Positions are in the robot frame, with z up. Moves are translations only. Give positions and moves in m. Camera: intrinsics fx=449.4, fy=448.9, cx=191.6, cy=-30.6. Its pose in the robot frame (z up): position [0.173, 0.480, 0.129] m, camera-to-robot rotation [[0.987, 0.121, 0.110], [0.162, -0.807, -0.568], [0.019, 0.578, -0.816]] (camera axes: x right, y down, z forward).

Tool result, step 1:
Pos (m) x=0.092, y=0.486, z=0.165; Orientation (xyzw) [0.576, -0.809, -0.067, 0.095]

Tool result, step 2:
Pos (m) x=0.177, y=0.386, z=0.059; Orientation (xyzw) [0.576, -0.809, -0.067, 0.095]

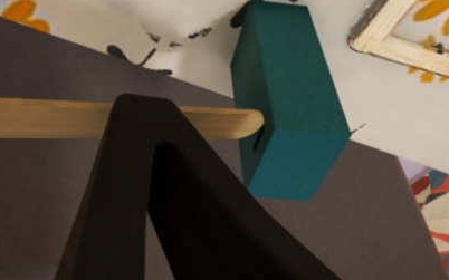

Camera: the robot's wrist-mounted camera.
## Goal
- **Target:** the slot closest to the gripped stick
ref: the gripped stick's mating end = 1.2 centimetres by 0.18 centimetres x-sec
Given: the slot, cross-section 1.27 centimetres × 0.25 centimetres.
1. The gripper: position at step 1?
x=0.092, y=0.486, z=0.165
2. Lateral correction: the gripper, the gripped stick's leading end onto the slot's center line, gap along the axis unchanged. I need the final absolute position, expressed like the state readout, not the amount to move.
x=0.177, y=0.378, z=0.058
